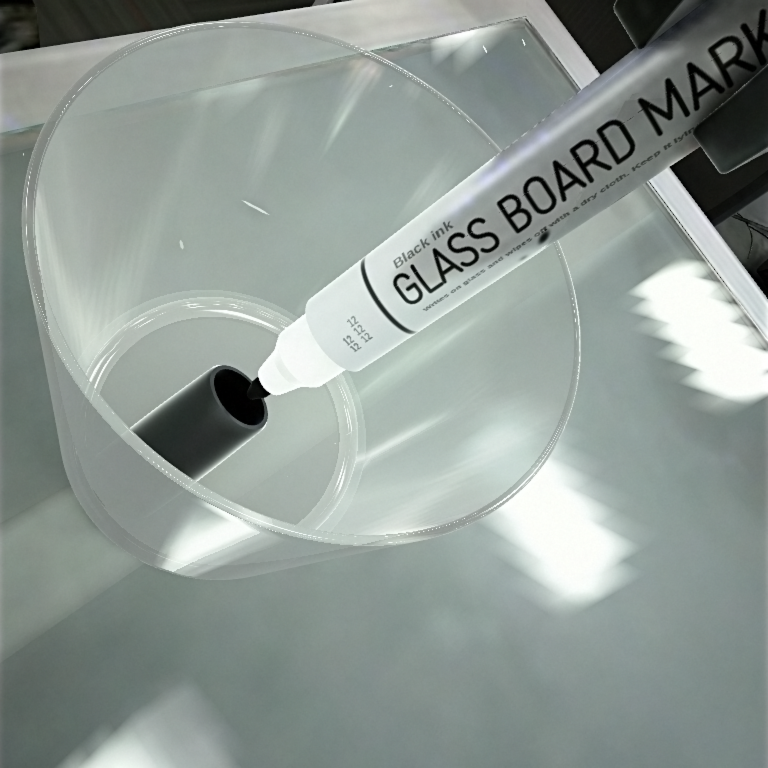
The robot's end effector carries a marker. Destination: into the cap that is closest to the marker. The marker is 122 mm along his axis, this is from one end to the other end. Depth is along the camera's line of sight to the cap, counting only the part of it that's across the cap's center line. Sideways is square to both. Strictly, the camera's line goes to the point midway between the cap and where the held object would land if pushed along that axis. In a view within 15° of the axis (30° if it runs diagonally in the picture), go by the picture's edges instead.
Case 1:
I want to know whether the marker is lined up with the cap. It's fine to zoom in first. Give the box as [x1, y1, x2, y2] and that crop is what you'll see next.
[180, 300, 350, 470]
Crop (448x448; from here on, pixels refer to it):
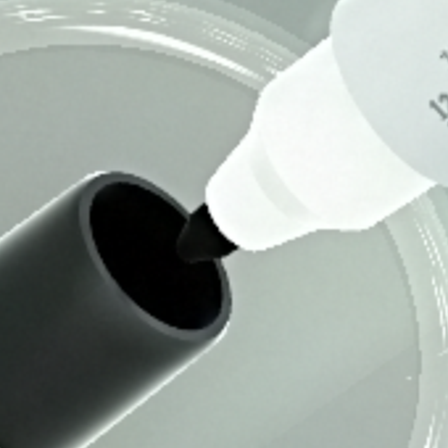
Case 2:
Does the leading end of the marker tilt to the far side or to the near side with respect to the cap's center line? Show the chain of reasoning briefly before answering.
If it were straight, the marker would be seen about 58° from end-on
It's seen about 52° from end-on
Its back end leans 58 - 52 = 6° to the near side, so its leading end points to the far side
So: far side
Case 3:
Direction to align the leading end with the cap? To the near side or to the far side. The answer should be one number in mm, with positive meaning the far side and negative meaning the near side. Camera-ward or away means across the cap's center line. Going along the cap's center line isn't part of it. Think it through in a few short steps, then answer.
Leading end at (182, 253), cap at (158, 255)
Gap along the axis ≈ 2.8 mm
Pushed straight in, it lands at (157, 272)
Its miss has a component of 11.1 px to the near side
Scale that way ≈ 7.18 px/mm
Offset = 11.1 / 7.18 = 1.5 mm
So: +1.5
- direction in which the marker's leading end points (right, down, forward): [-0.76, 0.48, 0.45]
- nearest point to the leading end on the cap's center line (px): (183, 236)
